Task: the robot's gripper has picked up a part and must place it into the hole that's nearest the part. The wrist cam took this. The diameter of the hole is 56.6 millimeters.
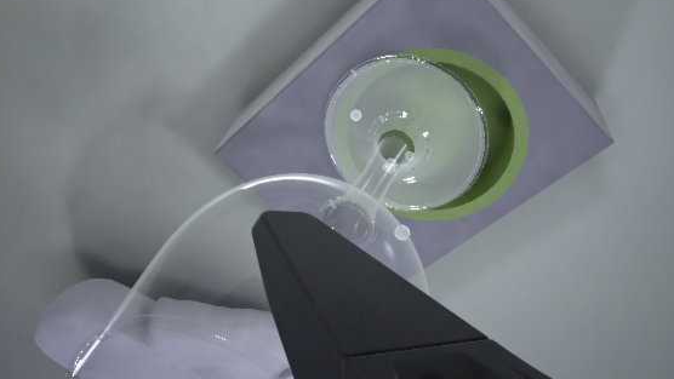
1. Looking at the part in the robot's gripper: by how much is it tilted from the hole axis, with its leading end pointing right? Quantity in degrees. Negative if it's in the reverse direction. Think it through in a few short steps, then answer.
Leading end at (403, 135)
50 mm back along its center line: (362, 200)
If it were straight, that would be at (390, 216)
The difference has a component of 29.1 px left
At about 3.7 px/mm, that's 29.1 / 3.7 = 7.9 mm
Its back end leans asin(7.9 / 50) = 9° that way, so its leading end points right
Answer: 9

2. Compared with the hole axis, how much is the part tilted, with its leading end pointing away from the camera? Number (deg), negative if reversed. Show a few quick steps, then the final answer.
Leading end at (403, 135)
50 mm back along its center line: (362, 200)
If it were straight, that would be at (390, 216)
The difference has a component of 10.7 px closer to the camera
At about 3.12 px/mm, that's 10.7 / 3.12 = 3.4 mm
Its back end leans asin(3.4 / 50) = 4° that way, so its leading end points farther from the camera
Answer: 4

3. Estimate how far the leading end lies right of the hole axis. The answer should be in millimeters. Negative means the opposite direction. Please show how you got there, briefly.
Leading end at (403, 135), hole at (429, 139)
Gap along the axis ≈ 5.6 mm
Pushed straight in, it lands at (404, 128)
Its miss has a component of 25.8 px left
Scale that way ≈ 2.94 px/mm
Offset = 25.8 / 2.94 = 8.8 mm
Answer: -8.8

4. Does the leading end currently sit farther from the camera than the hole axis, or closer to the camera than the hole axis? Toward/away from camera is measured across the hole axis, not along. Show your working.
Leading end at (403, 135), hole at (429, 139)
Gap along the axis ≈ 5.6 mm
Pushed straight in, it lands at (404, 128)
Its miss has a component of 9.0 px closer to the camera
Scale that way ≈ 2.63 px/mm
Offset = 9.0 / 2.63 = 3.4 mm
Answer: Closer

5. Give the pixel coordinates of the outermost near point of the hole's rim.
(439, 61)

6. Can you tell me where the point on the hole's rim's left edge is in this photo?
(347, 130)

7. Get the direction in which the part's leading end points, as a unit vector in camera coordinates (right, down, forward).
[0.31, -0.38, 0.87]

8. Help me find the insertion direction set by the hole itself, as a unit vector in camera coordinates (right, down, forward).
[0.16, -0.47, 0.87]
